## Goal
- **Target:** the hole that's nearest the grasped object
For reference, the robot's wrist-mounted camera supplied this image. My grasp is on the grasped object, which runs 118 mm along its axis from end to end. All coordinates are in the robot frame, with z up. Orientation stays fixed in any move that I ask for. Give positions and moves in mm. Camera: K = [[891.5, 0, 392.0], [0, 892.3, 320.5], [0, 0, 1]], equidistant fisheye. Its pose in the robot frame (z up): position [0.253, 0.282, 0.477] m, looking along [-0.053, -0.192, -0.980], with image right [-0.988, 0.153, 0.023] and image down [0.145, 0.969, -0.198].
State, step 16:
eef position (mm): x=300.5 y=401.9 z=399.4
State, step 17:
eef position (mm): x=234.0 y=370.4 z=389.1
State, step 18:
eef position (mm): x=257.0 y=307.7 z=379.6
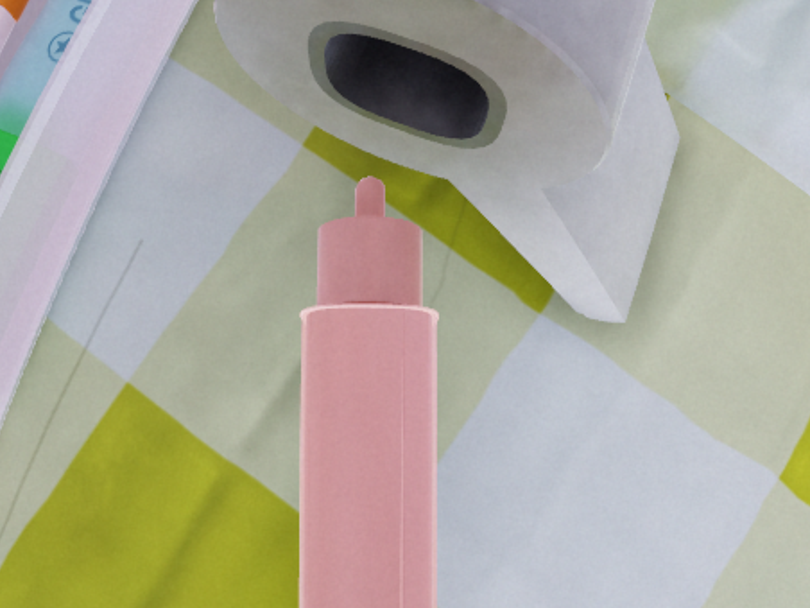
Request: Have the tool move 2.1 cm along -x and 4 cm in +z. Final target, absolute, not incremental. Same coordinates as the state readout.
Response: x=236.0 y=307.7 z=419.6
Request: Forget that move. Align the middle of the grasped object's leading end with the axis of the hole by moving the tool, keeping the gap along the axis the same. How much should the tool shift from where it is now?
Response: x=0.1 y=-0.1 z=0.9
